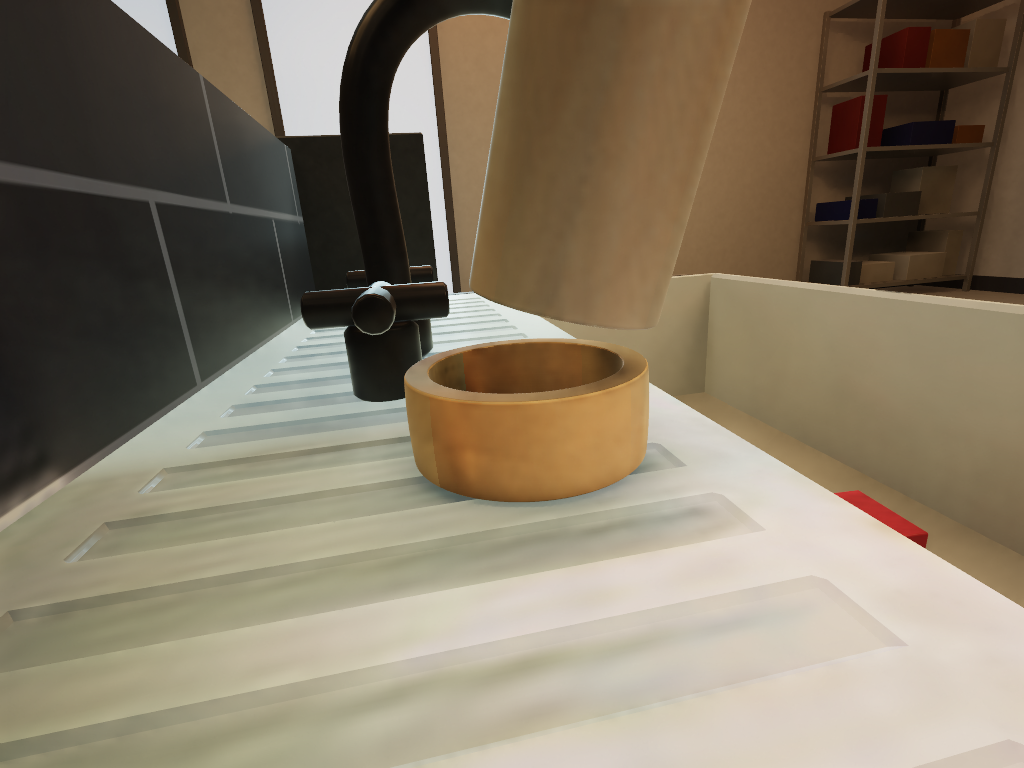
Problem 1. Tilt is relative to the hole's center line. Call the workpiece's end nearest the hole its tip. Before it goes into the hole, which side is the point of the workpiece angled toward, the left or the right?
It's angled toward the left.
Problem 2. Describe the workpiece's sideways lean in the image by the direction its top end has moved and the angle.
Right, 14°
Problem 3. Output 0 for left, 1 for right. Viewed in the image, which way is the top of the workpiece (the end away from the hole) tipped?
1
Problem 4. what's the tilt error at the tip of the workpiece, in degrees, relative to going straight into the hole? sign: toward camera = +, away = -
-2°
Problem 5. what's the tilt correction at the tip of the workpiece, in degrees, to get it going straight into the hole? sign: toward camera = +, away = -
+2°
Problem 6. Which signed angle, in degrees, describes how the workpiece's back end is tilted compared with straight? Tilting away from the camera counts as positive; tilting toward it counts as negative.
-2°
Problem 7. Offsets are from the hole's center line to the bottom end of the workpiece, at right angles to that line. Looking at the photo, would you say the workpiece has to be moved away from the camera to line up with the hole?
Yes
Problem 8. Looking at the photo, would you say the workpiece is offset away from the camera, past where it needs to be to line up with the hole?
No
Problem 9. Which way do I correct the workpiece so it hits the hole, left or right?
left
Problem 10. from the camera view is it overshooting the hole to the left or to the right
to the right
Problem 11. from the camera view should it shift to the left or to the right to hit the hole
to the left
